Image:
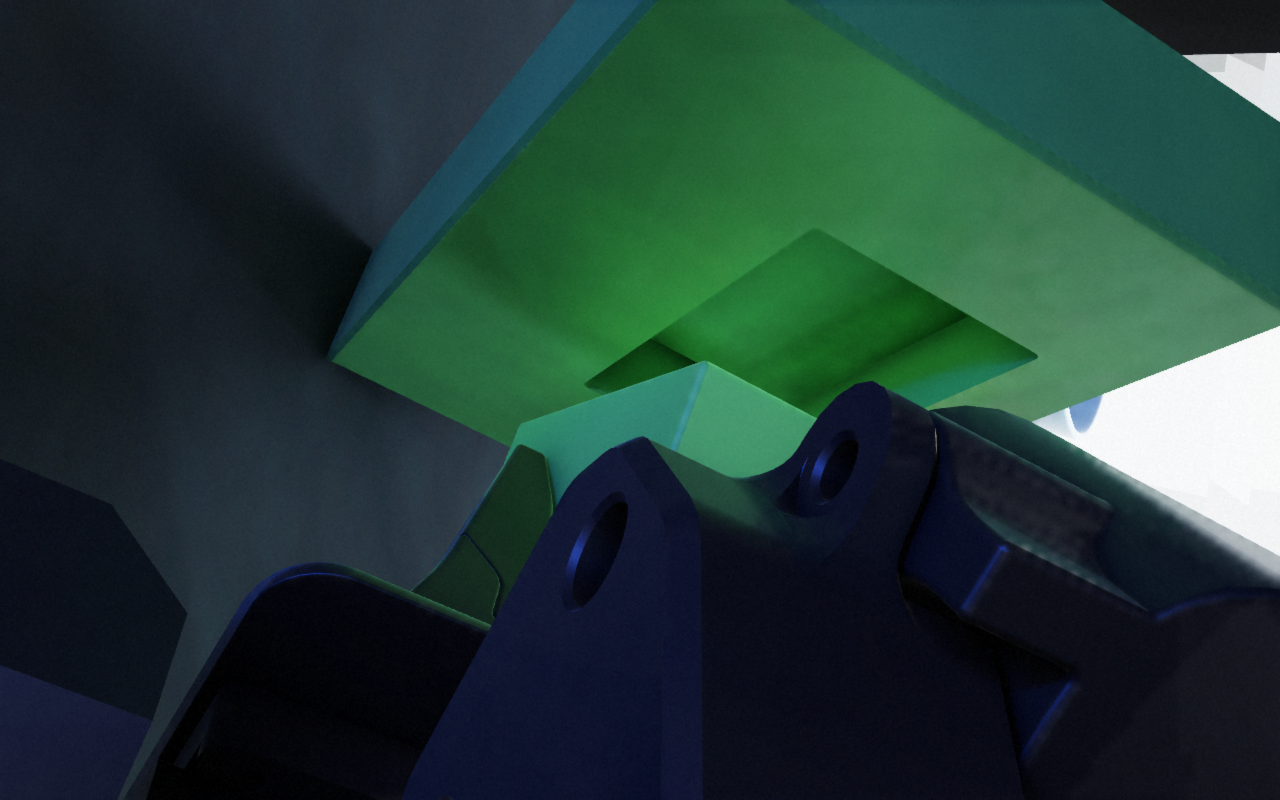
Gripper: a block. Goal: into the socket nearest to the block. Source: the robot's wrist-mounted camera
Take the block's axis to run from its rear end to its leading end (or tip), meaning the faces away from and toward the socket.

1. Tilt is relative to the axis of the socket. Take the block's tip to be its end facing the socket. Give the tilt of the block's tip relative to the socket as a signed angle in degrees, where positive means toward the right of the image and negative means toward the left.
+3°

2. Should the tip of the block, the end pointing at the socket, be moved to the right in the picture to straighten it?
No

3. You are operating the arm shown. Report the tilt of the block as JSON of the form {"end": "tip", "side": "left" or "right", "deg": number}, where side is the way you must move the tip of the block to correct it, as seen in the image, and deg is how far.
{"end": "tip", "side": "left", "deg": 3}

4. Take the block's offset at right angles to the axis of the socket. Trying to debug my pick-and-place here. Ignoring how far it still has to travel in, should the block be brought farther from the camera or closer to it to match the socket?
Farther

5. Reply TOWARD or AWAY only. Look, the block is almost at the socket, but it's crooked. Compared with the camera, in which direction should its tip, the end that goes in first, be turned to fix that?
AWAY

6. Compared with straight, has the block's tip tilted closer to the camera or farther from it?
Closer to the camera.

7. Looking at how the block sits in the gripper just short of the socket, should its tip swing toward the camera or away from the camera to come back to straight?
Its tip should swing 8° away from the camera.

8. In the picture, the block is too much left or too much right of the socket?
Too much left
